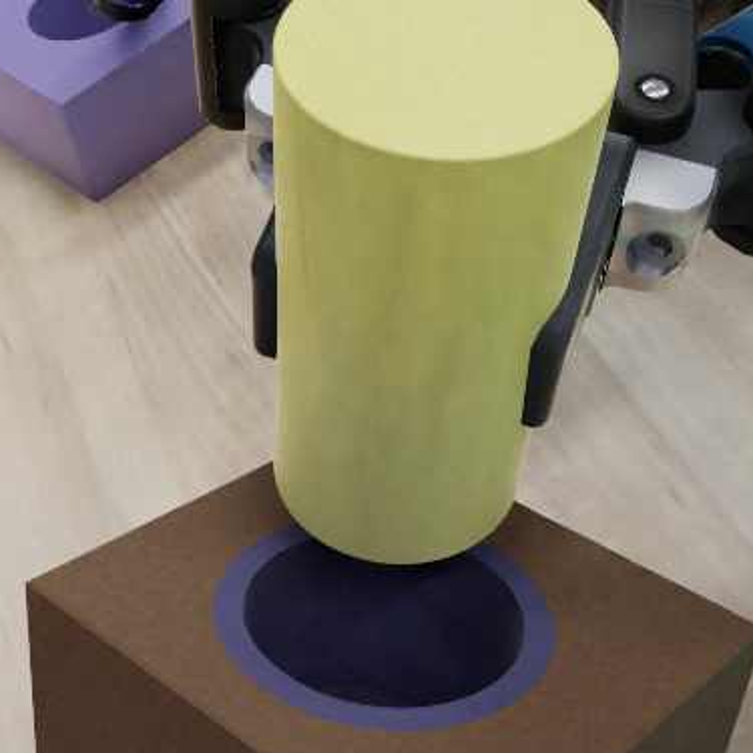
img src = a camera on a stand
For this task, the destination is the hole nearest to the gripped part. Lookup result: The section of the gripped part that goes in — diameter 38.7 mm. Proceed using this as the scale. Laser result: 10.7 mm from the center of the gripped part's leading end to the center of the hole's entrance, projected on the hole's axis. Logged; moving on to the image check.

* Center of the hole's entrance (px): [384, 611]
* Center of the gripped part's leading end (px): [396, 463]
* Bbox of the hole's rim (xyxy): [243, 530, 524, 707]
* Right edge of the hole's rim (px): [528, 629]
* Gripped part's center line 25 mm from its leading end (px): [409, 352]
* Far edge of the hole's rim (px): [393, 531]
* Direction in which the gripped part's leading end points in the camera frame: [-0.01, 0.59, 0.80]
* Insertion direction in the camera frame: [-0.06, 0.83, 0.56]
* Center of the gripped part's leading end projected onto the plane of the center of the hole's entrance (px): [389, 520]
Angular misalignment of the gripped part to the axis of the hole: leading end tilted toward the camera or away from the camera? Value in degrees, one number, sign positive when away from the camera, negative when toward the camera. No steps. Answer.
20
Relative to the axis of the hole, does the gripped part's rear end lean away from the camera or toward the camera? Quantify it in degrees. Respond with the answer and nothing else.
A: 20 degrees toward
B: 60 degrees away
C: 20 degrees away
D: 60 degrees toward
A
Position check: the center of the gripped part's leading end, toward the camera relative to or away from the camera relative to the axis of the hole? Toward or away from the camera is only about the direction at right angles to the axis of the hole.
Away
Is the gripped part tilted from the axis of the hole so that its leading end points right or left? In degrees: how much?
0 degrees
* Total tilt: 20 degrees
